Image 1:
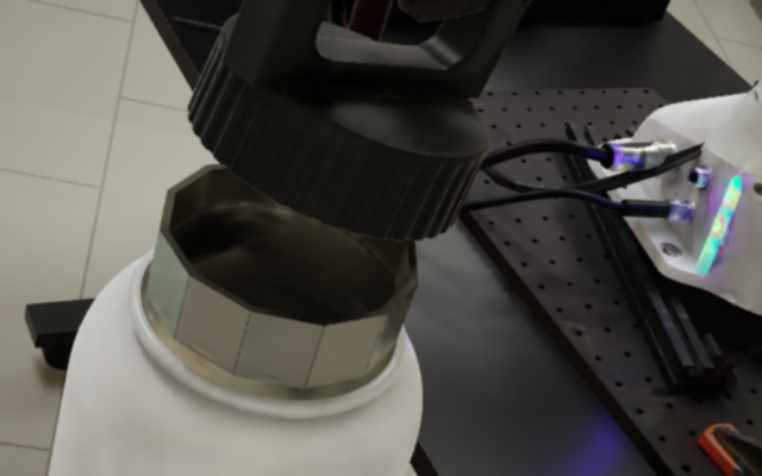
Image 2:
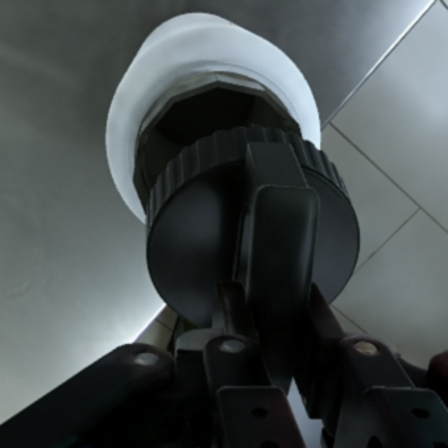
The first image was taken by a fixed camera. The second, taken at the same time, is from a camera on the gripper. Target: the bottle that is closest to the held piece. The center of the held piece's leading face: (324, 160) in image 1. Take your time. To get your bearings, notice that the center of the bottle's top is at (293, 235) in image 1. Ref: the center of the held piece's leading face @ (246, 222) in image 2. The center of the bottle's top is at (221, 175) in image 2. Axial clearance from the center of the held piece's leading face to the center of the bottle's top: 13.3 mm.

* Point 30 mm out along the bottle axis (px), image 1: (324, 129)
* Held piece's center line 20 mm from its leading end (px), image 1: (357, 87)
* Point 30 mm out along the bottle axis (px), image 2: (228, 201)
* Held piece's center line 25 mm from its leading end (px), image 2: (254, 264)
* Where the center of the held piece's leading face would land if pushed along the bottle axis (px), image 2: (242, 210)
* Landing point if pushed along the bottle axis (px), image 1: (311, 204)

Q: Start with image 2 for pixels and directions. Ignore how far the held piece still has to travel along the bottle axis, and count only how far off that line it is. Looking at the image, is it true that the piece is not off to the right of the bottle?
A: No

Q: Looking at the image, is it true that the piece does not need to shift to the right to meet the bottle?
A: Yes

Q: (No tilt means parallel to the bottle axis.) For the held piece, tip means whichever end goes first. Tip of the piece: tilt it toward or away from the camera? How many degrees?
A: Away, 11°

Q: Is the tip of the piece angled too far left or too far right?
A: Too far right

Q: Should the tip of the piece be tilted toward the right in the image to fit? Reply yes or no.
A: no

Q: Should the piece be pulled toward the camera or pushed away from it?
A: pulled

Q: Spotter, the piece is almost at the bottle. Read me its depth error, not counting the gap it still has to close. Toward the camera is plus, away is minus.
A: -14.5 mm

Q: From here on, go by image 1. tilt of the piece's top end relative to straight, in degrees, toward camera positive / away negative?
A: -9°

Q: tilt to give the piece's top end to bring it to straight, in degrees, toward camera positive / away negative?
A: +9°

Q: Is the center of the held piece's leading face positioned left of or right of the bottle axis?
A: Right

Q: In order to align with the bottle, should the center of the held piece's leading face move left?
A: Yes
